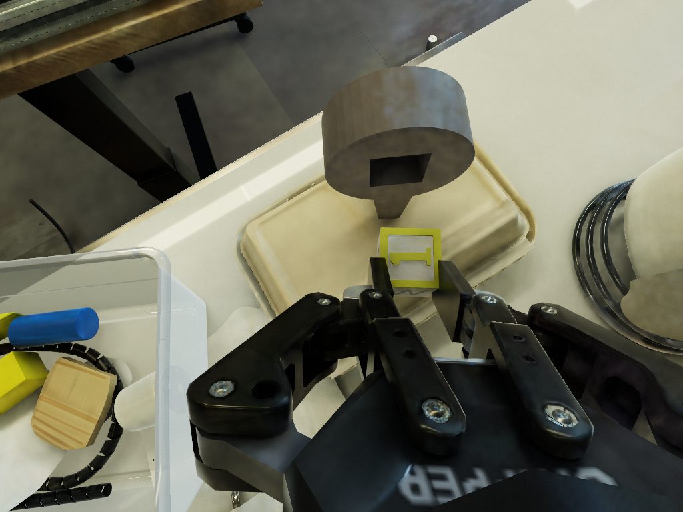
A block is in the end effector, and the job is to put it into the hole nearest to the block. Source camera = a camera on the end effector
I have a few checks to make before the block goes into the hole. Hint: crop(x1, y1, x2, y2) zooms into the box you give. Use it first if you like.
crop(290, 80, 520, 310)
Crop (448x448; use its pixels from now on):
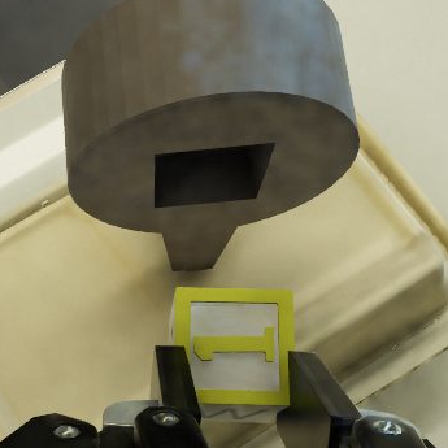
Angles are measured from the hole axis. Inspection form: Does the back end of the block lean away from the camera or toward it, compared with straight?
The back end leans 2° toward the camera.
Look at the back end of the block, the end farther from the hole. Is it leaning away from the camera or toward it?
Toward it
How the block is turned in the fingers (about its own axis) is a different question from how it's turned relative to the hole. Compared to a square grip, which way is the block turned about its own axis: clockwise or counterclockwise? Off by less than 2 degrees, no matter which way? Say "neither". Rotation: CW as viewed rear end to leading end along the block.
counterclockwise
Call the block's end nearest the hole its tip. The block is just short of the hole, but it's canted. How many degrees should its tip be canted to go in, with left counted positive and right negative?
+6°
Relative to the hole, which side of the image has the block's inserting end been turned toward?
Right
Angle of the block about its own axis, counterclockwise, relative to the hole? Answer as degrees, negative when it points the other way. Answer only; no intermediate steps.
-2
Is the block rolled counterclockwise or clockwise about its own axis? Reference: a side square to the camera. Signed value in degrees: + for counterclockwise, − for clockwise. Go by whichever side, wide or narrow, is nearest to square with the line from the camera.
-8
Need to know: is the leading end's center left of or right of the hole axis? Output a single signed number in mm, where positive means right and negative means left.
0
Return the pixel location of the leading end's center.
(225, 306)
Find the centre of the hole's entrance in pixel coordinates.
(209, 178)
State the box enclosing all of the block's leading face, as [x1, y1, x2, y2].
[168, 287, 292, 323]
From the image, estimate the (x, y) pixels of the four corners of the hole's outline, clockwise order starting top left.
(154, 154), (275, 142), (256, 198), (154, 208)
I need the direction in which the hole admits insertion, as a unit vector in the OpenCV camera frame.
[-0.07, -0.97, 0.24]
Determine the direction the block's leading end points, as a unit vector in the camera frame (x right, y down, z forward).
[0.04, -0.97, 0.25]
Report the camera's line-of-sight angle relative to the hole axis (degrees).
64 degrees
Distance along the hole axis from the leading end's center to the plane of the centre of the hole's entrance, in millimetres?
39 mm
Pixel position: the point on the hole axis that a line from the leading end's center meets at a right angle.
(225, 308)
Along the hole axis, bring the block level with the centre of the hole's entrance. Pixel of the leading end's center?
(209, 175)
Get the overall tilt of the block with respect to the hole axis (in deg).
6 degrees
